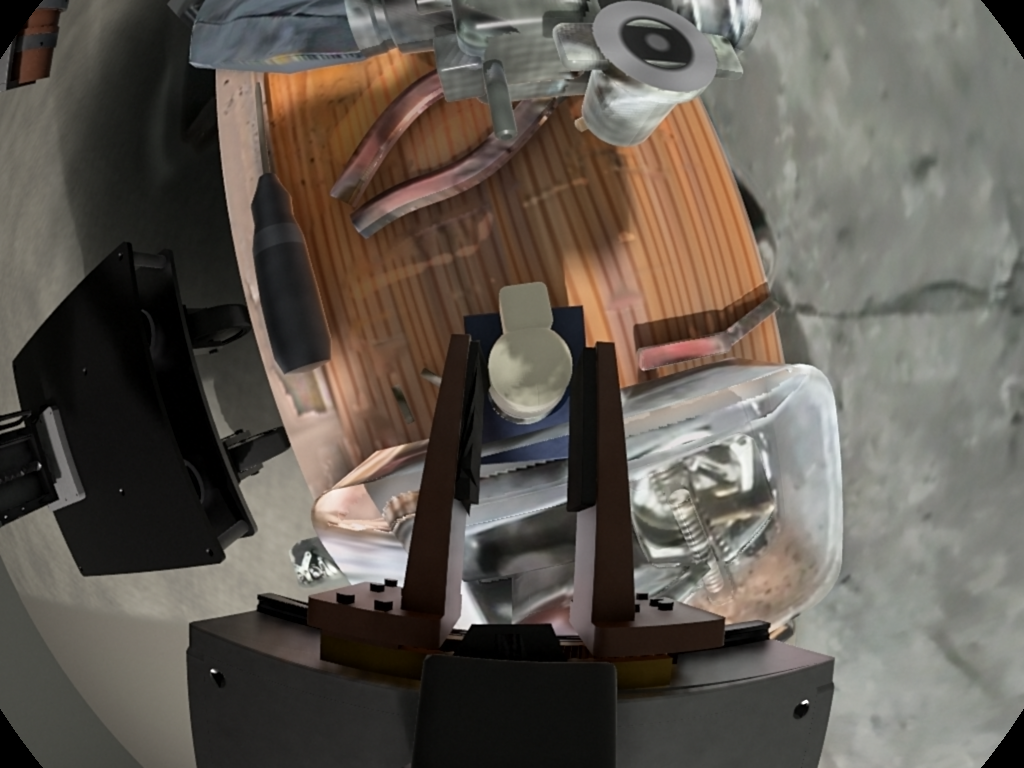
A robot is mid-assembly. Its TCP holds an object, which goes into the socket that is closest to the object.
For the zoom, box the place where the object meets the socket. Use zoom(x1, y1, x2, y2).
zoom(420, 310, 630, 520)
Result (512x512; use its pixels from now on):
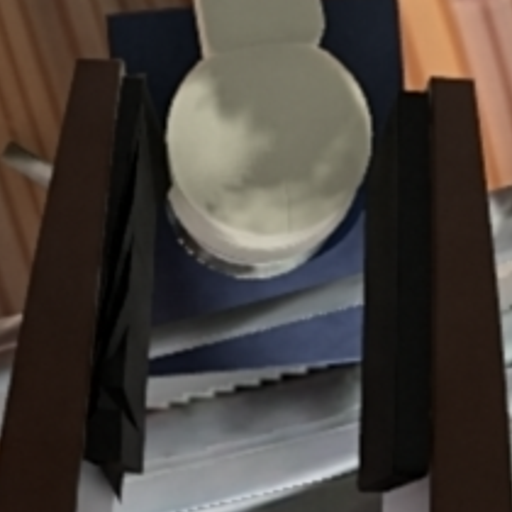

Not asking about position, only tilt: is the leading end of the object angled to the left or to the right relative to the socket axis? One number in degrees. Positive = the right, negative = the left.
-2

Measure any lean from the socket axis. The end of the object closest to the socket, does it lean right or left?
It leans left.

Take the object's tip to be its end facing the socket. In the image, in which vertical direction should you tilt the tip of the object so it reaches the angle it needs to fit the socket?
Up

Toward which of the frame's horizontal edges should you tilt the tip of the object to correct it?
Toward the top edge

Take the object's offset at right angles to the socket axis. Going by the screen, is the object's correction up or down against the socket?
The correction is up on the screen.

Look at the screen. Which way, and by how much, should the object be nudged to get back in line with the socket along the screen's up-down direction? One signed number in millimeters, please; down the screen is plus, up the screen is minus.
-1.1 mm
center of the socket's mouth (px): [280, 177]
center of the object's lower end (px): [252, 190]
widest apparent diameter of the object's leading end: 175 px
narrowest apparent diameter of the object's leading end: 171 px
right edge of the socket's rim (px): [369, 177]
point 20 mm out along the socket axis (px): [288, 199]
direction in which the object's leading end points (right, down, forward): [-0.02, 0.17, 0.99]

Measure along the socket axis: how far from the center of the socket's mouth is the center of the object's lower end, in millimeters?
Unclear from nearly end-on: probably 0 to 14 mm. A look from the side would settle it.
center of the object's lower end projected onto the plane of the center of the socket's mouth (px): [251, 185]
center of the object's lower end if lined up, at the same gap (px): [282, 182]
